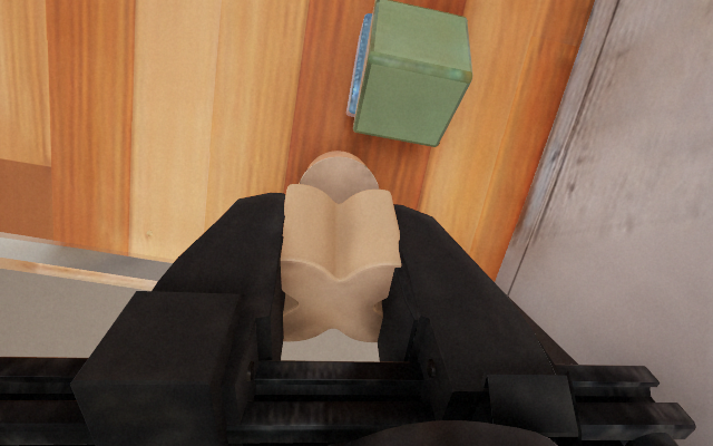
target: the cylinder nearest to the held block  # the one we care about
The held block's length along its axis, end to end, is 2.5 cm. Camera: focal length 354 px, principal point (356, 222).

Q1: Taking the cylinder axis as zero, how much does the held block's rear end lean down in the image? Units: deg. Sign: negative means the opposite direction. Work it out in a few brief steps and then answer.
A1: Leading end at (336, 227)
20 mm back along its center line: (336, 287)
If it were straight, that would be at (337, 255)
The difference has a component of 35.1 px down in the image
At about 4.59 px/mm, that's 35.1 / 4.59 = 7.6 mm
Its rear end leans asin(7.6 / 20) = 22° that way, so its leading end points up in the image
Final answer: 22
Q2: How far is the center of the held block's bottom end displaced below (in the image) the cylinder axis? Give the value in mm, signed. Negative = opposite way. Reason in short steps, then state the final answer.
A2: Leading end at (336, 227), cylinder at (338, 199)
Gap along the axis ≈ 33.5 mm
Pushed straight on, it lands at (335, 200)
Its miss has a component of 1.5 px down in the image
Scale that way ≈ 2.86 px/mm
Offset = 1.5 / 2.86 = 0.5 mm
Final answer: 0.5
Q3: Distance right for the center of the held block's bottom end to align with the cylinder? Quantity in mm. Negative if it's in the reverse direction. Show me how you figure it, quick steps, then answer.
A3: Leading end at (336, 227), cylinder at (338, 199)
Gap along the axis ≈ 33.5 mm
Pushed straight on, it lands at (335, 200)
Its miss has a component of 3.2 px left
Scale that way ≈ 2.92 px/mm
Offset = 3.2 / 2.92 = 1.1 mm
Final answer: 1.1
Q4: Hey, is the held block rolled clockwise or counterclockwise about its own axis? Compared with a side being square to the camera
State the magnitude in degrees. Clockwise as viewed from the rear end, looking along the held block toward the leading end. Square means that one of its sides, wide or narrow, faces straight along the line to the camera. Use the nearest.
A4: Clockwise, 4°
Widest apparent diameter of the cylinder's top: 84 px
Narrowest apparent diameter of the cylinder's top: 82 px
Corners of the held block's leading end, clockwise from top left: (286, 181), (392, 188), (377, 264), (287, 260)
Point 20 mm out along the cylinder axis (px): (339, 212)
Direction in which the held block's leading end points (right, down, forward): [-0.05, -0.61, 0.79]
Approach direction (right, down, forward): [-0.06, -0.26, 0.96]
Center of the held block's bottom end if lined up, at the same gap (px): (340, 225)
